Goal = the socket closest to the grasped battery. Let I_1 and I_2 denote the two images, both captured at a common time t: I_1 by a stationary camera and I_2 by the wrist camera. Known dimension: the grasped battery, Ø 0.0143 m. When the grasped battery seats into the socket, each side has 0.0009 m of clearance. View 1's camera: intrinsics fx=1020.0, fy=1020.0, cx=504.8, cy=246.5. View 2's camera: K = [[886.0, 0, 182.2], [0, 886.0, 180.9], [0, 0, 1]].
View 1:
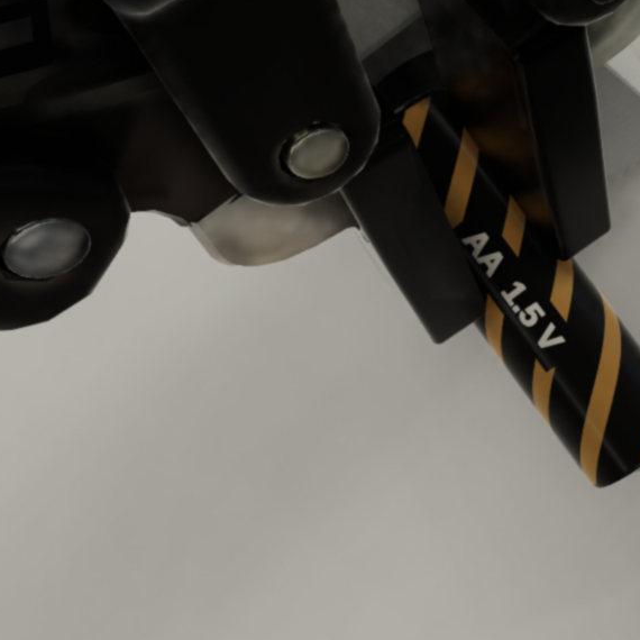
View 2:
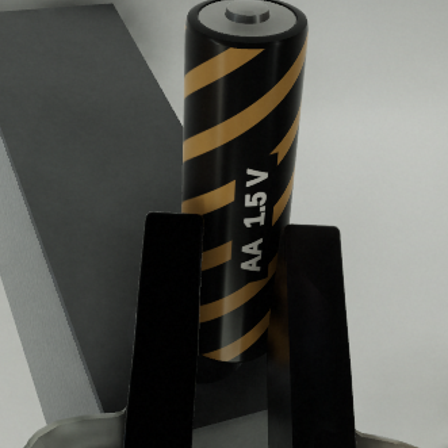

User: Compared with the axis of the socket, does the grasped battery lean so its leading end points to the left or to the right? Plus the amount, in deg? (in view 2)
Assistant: Right, 11°
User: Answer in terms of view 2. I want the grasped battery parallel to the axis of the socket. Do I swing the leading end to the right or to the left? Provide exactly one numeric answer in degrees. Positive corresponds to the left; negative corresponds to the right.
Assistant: 11
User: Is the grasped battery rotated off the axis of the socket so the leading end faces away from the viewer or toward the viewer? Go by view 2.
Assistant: Toward
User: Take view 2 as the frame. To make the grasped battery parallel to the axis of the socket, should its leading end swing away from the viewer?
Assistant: Yes
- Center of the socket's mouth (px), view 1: (423, 85)
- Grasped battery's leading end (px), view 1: (399, 122)
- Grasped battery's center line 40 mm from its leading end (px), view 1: (599, 392)
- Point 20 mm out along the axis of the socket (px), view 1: (500, 224)
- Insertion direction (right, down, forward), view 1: [-0.47, -0.85, 0.25]
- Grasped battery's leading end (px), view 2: (229, 330)
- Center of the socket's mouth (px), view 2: (193, 336)
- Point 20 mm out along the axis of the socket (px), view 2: (218, 246)
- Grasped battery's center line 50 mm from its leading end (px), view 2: (247, 5)
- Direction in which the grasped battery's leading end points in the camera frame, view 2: [-0.01, 0.84, 0.55]
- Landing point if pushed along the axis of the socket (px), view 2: (225, 343)
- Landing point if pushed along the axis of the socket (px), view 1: (387, 101)
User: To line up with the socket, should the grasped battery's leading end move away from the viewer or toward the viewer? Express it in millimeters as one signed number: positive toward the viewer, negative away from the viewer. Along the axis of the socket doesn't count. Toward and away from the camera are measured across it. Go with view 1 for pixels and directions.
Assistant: -0.9
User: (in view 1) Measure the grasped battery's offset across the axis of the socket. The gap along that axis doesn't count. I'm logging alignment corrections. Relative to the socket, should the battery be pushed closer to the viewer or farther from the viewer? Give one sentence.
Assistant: It should be pushed farther from the viewer.
